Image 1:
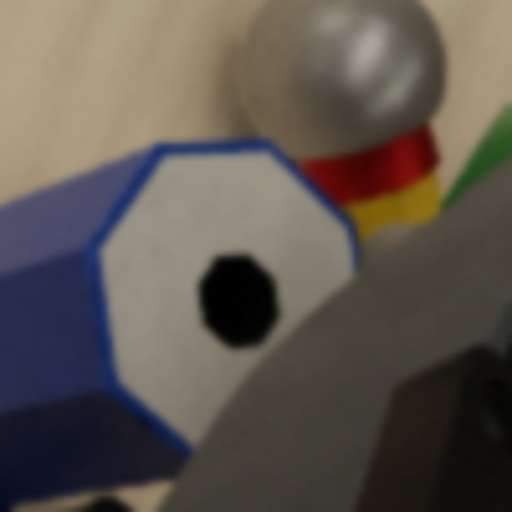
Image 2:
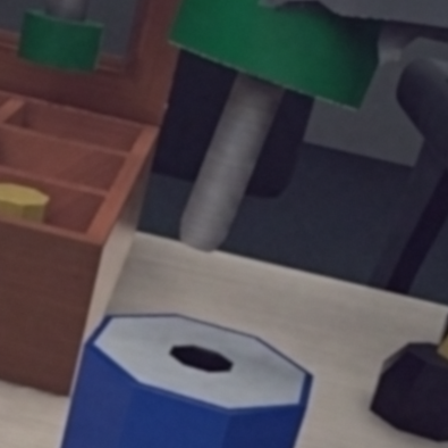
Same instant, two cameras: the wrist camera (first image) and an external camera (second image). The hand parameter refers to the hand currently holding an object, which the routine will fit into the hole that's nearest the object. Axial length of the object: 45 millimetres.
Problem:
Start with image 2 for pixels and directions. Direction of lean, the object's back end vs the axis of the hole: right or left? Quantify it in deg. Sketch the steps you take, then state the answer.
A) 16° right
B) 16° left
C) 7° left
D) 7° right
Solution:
Leading end at (196, 246)
30 mm back along its center line: (269, 62)
If it were straight, that would be at (245, 57)
The difference has a component of 23.8 px right
At about 6.7 px/mm, that's 23.8 / 6.7 = 3.6 mm
Its back end leans asin(3.6 / 30) = 7° that way, so its leading end points left
=> D
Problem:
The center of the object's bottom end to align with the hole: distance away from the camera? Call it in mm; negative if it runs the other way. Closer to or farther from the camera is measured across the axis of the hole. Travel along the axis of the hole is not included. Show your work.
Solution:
Image 2: leading end at (196, 246), hole at (201, 358)
Image 1: leading end at (376, 259), hole at (239, 301)
Let g be the gap along the axis, d the offset away from image 2's camera, and s the offset to the right in image 2
s ≈ -5.4 mm
In image 2 it looks 17.0 mm out along the axis: 0.93 g + 0.36 d + 0.01 s = 17.0
In image 1 it looks -0.5 mm across the axis (down is positive): 0.74 d + 0.67 s = -0.5
Solving: g = 16.7 mm, d = 4.2 mm
=> -4.2
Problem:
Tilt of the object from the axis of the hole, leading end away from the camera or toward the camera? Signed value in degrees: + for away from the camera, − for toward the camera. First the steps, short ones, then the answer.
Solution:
If it were straight, the object would be seen about 74° from end-on
It's seen about 80° from end-on
Its back end leans 80 - 74 = 6° away from the camera, so its leading end points toward the camera
=> -6
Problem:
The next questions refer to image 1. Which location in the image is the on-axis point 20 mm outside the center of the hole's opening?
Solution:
(348, 272)
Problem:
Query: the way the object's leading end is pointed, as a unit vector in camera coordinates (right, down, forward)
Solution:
[-0.67, 0.07, 0.74]
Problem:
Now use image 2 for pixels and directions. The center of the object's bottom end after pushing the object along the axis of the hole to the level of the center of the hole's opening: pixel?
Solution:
(171, 341)
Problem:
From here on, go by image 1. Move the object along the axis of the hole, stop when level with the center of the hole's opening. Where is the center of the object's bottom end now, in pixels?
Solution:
(286, 283)
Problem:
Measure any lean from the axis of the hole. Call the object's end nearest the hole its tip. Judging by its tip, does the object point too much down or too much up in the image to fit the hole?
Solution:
up
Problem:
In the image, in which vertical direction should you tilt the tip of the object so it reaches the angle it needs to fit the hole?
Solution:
Down
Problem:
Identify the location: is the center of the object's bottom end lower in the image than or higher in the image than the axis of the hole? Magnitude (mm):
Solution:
higher, 0.5 mm
